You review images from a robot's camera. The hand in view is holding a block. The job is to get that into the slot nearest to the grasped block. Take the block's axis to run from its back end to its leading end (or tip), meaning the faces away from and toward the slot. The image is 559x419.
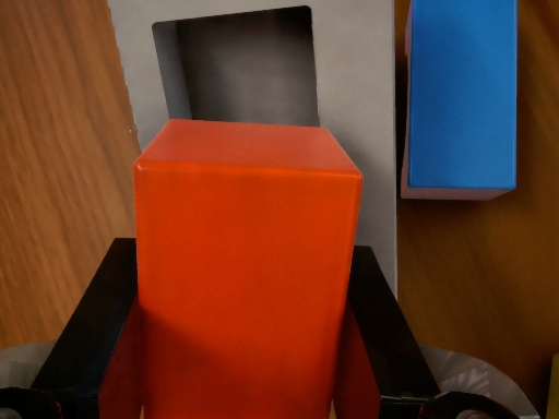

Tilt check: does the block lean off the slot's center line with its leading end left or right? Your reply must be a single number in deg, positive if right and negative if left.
-5
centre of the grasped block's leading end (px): [242, 268]

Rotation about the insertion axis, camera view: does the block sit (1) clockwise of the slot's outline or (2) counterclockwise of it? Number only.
1
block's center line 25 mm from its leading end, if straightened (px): [223, 348]
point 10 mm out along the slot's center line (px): [245, 186]
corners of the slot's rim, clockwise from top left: [150, 22], [311, 4], [331, 289], [204, 296]
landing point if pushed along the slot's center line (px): [248, 245]

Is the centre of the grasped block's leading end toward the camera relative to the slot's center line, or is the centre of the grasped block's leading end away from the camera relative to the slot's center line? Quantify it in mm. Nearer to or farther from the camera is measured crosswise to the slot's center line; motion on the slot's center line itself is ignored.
away, 17 mm

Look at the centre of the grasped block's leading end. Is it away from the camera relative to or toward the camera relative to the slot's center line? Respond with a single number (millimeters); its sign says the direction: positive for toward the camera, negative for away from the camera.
-17

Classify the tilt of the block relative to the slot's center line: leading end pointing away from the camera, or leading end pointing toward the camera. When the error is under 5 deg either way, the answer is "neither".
neither

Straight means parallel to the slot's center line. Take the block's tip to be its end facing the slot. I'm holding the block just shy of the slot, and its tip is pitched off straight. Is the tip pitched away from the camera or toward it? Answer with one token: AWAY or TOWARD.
AWAY

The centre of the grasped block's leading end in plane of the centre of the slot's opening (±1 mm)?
no
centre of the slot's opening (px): [250, 169]
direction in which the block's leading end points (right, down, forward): [-0.06, -0.36, 0.93]
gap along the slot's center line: 10 mm
